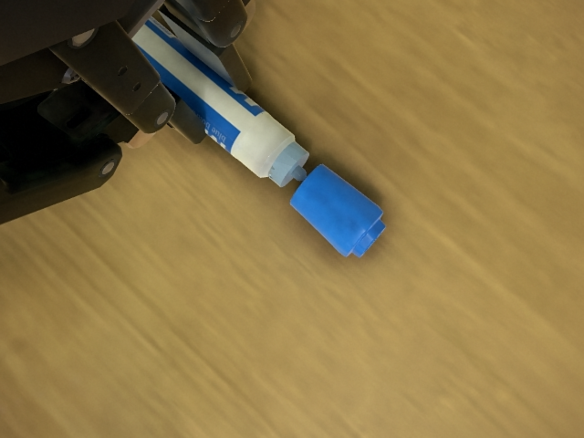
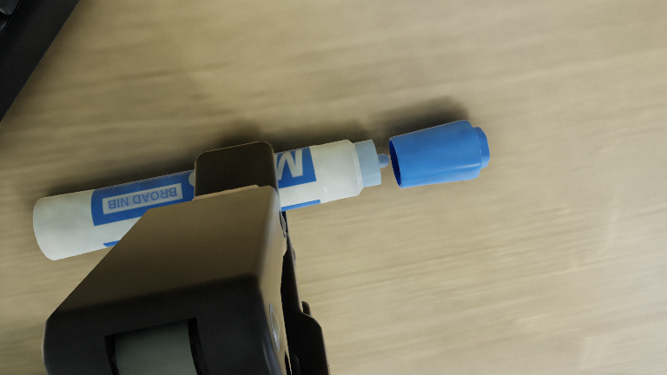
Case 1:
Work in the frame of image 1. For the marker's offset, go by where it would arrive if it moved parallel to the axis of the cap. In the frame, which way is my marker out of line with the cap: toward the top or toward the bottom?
top
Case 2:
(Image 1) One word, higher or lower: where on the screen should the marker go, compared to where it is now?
lower
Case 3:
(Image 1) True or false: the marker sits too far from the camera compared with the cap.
True
